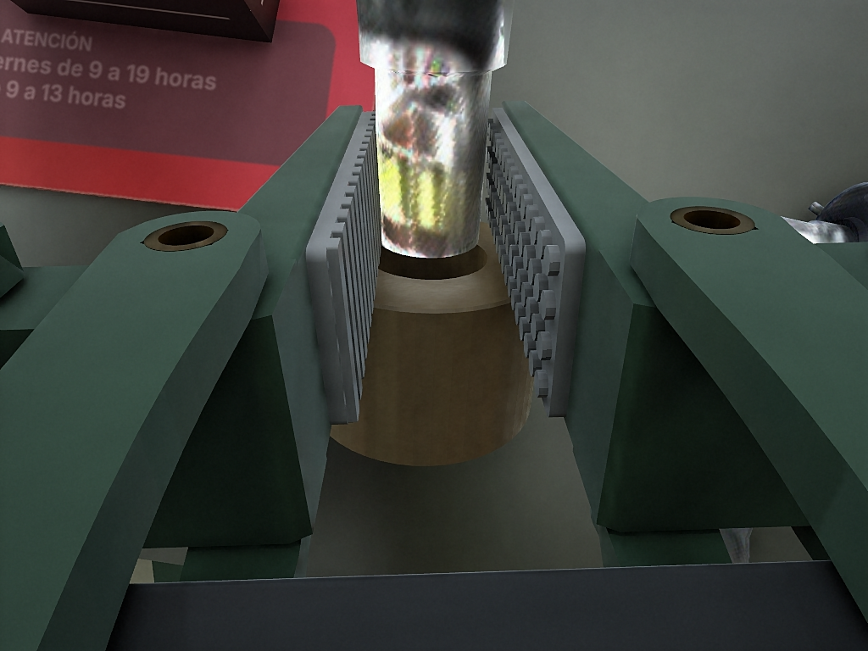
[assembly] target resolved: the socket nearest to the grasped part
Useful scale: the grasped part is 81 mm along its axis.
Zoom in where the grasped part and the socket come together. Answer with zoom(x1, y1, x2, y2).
zoom(260, 0, 660, 400)
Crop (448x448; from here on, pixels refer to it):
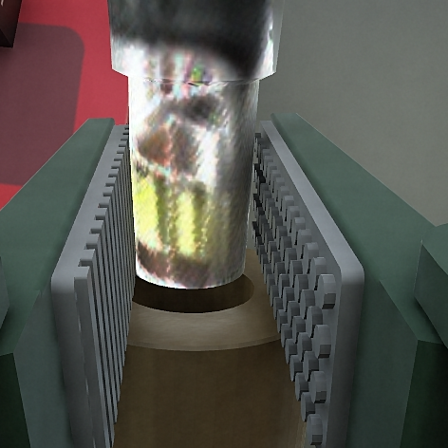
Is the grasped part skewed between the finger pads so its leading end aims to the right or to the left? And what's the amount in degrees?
3° left
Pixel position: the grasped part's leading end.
(188, 266)
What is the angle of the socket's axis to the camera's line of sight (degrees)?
68
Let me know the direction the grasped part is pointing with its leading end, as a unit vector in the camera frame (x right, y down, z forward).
[-0.03, 0.87, 0.50]
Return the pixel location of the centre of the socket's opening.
(185, 283)
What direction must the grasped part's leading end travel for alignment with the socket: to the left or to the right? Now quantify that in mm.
0.4 mm left
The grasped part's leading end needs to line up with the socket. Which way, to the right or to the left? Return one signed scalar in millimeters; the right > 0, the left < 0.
-0.4
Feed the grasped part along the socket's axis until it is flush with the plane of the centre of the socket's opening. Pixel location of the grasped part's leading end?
(187, 296)
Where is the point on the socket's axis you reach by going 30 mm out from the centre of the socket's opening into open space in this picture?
(190, 119)
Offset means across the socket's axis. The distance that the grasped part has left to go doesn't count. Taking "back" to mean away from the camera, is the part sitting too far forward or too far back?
too far forward
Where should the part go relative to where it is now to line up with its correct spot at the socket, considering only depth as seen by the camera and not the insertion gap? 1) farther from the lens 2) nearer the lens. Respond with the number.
1
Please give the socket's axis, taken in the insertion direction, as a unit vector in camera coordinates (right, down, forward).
[-0.04, 0.87, 0.48]
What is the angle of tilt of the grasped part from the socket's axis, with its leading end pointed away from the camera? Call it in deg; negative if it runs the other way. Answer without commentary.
1
